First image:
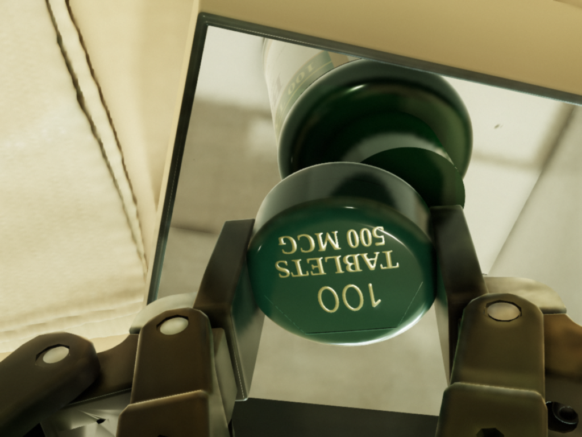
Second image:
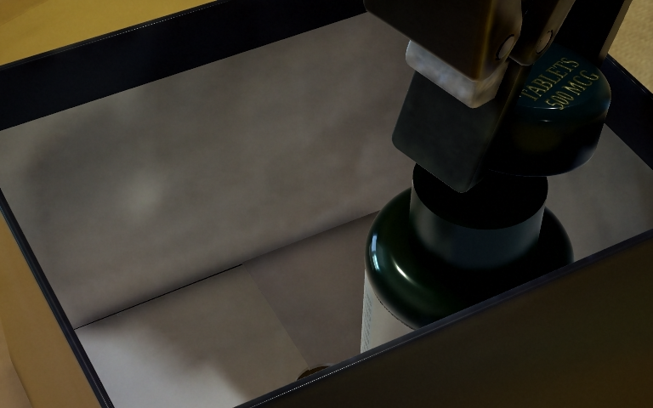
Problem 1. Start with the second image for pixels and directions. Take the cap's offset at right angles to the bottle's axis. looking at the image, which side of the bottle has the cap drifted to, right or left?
right
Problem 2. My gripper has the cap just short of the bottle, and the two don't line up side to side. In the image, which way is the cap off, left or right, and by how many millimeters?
Right, 5 mm
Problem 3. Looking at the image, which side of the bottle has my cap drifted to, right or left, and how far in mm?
Right, 5 mm
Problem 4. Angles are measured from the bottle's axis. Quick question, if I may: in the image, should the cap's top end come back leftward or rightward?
It should come back 3.7° leftward.
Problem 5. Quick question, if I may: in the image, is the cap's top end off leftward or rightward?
It is off 3.7° rightward.
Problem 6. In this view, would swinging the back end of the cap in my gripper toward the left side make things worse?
No
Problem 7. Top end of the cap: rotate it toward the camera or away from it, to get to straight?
Toward
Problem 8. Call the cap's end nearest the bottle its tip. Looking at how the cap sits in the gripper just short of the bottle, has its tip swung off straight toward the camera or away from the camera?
Its tip has swung 11.1° toward the camera.
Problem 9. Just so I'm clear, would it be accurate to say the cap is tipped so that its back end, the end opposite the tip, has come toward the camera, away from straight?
No
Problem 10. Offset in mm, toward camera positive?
-12 mm
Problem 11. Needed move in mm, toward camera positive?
12 mm
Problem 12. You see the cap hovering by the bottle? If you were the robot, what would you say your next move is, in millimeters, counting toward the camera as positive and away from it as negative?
+12 mm
